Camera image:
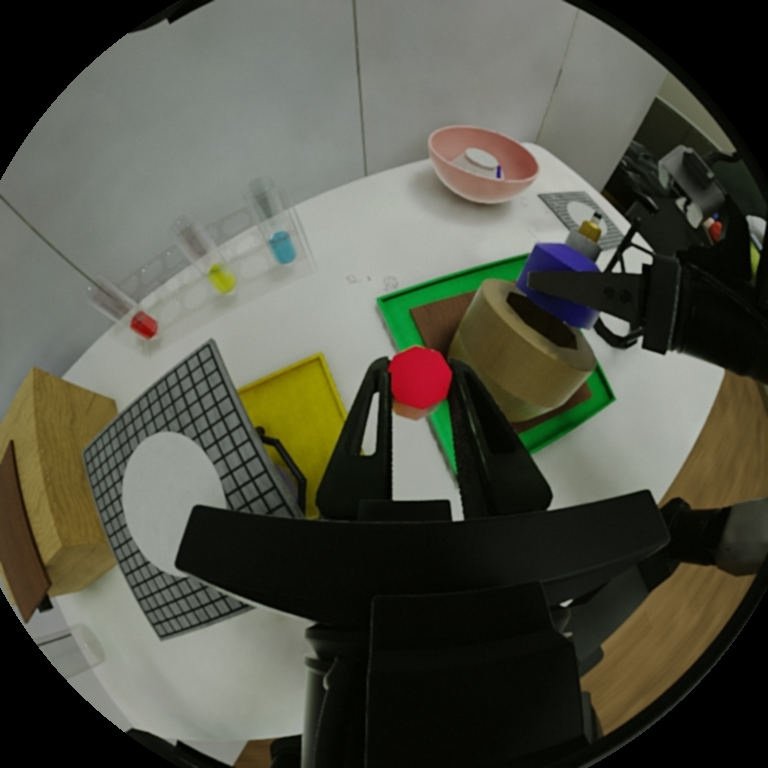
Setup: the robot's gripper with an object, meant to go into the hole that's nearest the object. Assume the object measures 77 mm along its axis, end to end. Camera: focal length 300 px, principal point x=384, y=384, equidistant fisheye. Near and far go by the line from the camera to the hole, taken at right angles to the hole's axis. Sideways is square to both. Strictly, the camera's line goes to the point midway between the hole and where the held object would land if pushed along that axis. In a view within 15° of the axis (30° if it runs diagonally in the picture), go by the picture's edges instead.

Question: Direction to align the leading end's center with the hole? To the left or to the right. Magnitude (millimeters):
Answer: 0.6 mm right

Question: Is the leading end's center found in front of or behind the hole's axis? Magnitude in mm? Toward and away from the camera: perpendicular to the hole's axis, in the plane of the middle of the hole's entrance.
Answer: Hard to tell from this view: somewhere between 5.0 mm in front and 7.0 mm behind. A closer look or another angle would help.

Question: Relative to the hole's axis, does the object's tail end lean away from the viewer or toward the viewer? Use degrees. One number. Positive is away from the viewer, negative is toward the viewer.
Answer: +1.9

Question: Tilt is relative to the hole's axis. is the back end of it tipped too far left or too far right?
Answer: left

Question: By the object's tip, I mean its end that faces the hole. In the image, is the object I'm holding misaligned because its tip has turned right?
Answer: Yes

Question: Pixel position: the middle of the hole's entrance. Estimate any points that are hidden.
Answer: x=543, y=319

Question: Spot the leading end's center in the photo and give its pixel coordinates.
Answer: x=552, y=303

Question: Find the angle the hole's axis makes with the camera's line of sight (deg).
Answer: 72.8

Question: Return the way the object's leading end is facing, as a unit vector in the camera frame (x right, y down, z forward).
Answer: [-0.26, 0.72, 0.64]

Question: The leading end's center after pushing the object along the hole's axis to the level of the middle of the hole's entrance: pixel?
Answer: x=542, y=318

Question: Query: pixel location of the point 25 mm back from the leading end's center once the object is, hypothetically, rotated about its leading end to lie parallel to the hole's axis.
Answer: x=570, y=276

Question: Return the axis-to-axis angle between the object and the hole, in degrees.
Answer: 4.2
